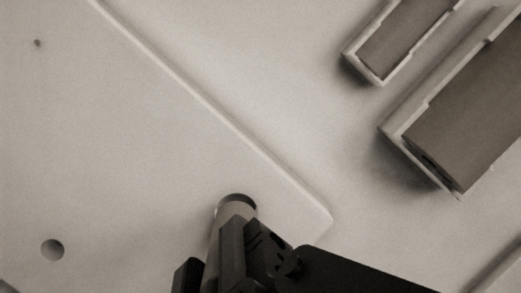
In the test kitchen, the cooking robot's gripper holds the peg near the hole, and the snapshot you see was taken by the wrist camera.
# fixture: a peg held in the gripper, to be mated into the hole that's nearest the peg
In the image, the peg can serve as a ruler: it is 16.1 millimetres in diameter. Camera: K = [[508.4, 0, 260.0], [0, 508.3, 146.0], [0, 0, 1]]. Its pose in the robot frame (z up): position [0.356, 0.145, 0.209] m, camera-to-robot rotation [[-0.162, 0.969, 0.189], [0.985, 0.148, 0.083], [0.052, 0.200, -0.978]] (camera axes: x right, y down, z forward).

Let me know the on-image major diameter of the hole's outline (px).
43 px

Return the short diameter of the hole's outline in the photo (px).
41 px

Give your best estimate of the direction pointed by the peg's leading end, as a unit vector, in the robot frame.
[-0.15, 0.04, -0.99]

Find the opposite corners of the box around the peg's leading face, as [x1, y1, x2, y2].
[215, 200, 257, 238]

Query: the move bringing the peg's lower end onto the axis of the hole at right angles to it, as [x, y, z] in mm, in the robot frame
[-0.3, 0.0, 0.0]

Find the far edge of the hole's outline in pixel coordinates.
(236, 234)

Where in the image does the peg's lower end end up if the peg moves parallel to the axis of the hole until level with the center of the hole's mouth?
(236, 215)

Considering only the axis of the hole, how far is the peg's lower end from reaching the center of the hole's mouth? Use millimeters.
5.1 mm

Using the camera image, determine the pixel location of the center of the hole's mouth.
(236, 214)

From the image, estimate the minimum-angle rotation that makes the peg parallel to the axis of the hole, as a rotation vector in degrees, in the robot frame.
[-3, -9, 0]

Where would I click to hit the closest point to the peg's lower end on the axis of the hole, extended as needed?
(236, 218)

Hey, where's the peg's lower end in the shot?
(236, 219)

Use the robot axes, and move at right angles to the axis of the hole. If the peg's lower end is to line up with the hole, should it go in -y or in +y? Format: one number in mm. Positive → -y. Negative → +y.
0.0
